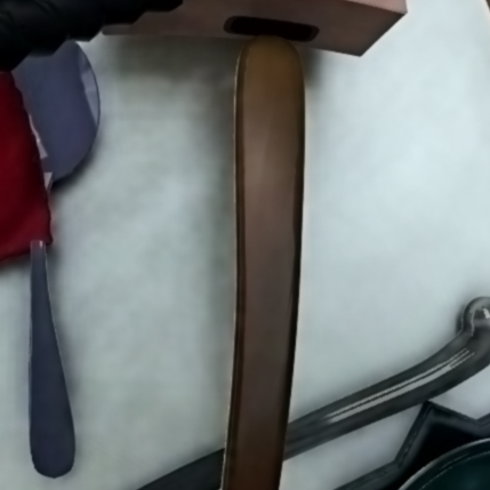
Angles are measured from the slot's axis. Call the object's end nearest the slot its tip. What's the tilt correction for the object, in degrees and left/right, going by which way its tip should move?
4° left
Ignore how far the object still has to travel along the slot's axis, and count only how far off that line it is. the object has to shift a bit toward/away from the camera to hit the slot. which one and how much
toward, 3.5 mm
